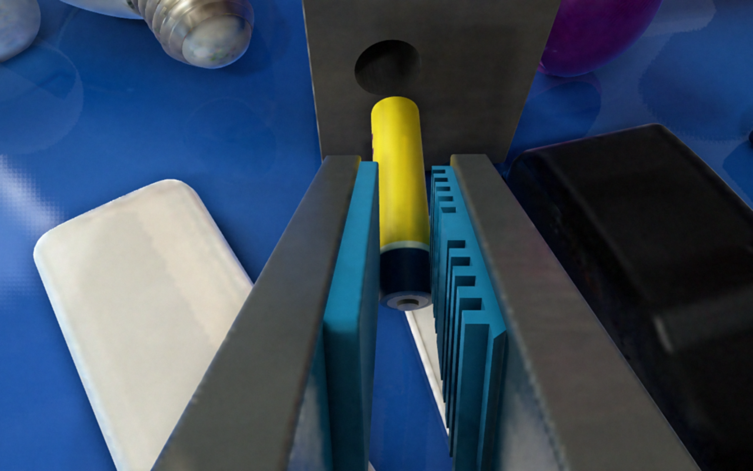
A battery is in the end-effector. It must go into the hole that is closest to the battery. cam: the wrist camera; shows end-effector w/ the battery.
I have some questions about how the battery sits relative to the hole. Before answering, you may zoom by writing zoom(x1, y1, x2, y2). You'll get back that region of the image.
zoom(230, 0, 580, 350)
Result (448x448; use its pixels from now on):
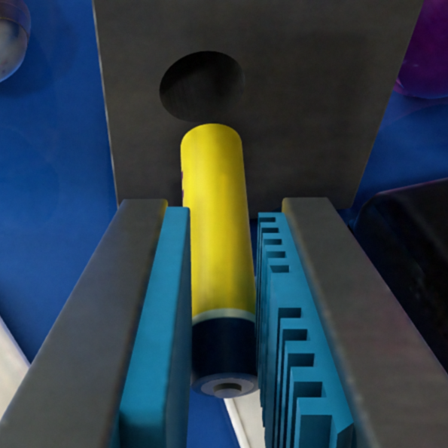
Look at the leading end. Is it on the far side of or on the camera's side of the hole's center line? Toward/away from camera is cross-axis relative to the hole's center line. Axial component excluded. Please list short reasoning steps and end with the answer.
Leading end at (210, 143), hole at (202, 88)
Gap along the axis ≈ 8.9 mm
Pushed straight in, it lands at (202, 107)
Its miss has a component of 18.2 px away from the camera
Scale that way ≈ 4.53 px/mm
Offset = 18.2 / 4.53 = 4.0 mm
So: far side
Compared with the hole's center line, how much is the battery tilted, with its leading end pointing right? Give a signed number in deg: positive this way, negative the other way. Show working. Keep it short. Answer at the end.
Leading end at (210, 143)
30 mm back along its center line: (221, 301)
If it were straight, that would be at (245, 291)
The difference has a component of 25.5 px left
At about 6.88 px/mm, that's 25.5 / 6.88 = 3.7 mm
Its back end leans asin(3.7 / 30) = 7° that way, so its leading end points right
So: 7
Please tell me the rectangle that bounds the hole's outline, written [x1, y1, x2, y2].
[159, 51, 245, 122]
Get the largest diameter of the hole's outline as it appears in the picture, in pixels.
87
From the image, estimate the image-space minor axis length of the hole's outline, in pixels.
69
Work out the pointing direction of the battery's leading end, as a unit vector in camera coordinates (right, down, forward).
[-0.03, -0.89, 0.46]
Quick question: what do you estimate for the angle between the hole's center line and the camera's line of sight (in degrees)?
41
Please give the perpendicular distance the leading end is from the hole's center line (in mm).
4.1
